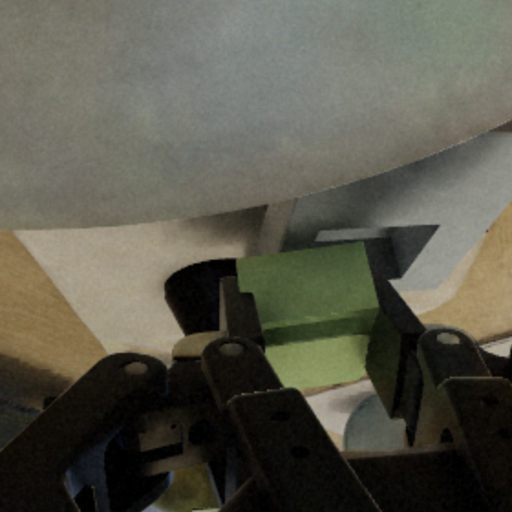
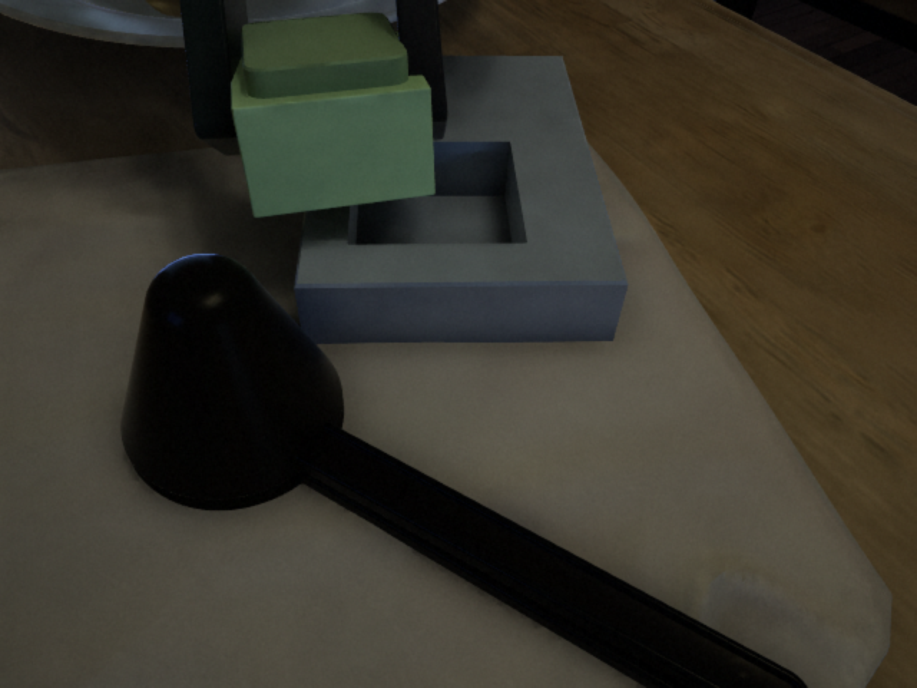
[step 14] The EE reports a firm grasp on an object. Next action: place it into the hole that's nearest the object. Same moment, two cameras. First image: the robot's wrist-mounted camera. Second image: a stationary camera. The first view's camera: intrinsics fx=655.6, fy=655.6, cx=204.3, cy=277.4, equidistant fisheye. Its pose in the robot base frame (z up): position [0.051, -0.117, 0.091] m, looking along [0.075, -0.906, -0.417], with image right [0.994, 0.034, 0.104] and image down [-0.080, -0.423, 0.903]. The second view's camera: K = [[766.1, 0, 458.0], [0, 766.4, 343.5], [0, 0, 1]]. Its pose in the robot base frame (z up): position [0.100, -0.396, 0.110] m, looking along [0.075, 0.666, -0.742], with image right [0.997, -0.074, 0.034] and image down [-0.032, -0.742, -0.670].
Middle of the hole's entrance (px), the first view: (364, 257)
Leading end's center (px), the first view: (300, 285)
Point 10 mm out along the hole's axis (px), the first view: (372, 290)
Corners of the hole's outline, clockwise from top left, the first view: (319, 230), (441, 224), (401, 278), (295, 286)
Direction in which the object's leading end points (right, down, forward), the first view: [-0.07, -0.82, 0.57]
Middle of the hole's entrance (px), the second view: (435, 188)
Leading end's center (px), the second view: (336, 167)
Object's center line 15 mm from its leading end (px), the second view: (326, 89)
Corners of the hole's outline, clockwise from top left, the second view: (354, 141), (510, 141), (527, 243), (347, 244)
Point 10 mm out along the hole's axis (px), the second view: (435, 145)
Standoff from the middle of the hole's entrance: 6.1 mm
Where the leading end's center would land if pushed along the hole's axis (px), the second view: (339, 194)
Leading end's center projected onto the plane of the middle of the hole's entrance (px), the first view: (297, 264)
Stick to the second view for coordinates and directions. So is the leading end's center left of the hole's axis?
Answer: Yes
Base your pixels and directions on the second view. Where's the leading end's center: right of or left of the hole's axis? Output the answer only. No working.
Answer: Left
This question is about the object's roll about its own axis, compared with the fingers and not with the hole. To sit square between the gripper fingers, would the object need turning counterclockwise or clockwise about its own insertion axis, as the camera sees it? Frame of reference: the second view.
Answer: Clockwise
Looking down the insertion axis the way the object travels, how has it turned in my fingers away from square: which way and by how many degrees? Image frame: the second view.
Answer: Counterclockwise, 8.8 degrees
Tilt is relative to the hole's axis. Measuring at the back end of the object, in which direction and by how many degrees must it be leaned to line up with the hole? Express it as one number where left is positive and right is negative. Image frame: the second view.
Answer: -2.1°
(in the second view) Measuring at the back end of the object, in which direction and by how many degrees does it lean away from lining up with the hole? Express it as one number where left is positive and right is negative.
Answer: +2.1°
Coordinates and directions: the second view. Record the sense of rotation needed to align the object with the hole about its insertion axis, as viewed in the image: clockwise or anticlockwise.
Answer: clockwise
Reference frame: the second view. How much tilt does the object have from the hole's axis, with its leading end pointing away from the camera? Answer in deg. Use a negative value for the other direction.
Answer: -9.6
